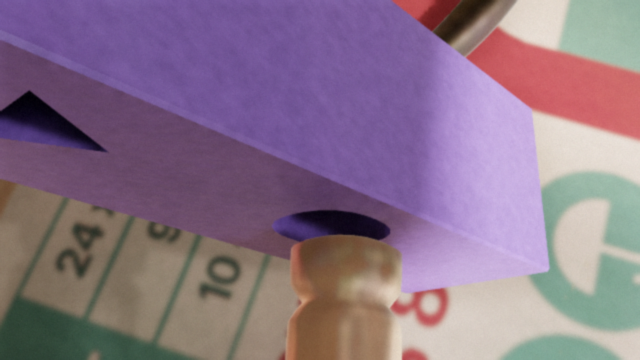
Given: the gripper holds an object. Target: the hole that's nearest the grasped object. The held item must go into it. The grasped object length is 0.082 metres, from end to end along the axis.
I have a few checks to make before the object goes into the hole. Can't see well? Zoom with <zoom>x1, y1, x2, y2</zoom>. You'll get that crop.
<zoom>250, 110, 500, 360</zoom>
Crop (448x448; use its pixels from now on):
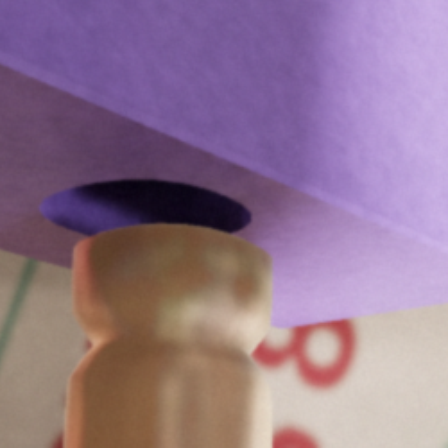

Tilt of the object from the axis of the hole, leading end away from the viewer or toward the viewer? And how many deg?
0.3° away

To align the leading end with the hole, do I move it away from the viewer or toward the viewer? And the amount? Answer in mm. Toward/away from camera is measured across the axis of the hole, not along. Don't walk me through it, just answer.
3 mm toward

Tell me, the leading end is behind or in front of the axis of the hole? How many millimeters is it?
3 mm behind
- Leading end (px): (174, 250)
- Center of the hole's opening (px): (146, 214)
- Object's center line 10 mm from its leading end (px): (170, 386)
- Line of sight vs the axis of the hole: 72.7°
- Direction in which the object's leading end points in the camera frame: [0.04, -0.93, 0.37]
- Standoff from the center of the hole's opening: 2 mm
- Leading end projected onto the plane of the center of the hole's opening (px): (174, 225)
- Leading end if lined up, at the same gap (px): (145, 240)
